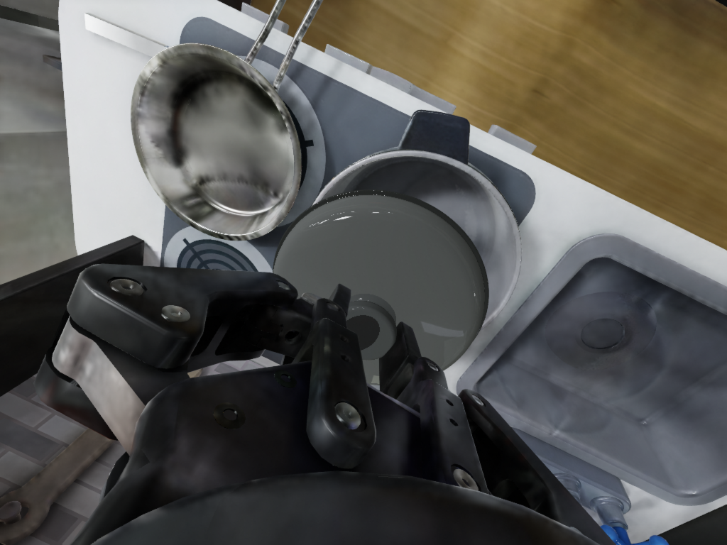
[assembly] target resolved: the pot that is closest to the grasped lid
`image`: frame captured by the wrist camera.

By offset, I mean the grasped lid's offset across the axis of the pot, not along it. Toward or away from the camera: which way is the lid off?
Away from the camera

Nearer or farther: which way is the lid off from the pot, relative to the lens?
Farther

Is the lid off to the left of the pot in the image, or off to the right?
It's off to the left.

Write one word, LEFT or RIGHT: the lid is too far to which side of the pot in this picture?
LEFT
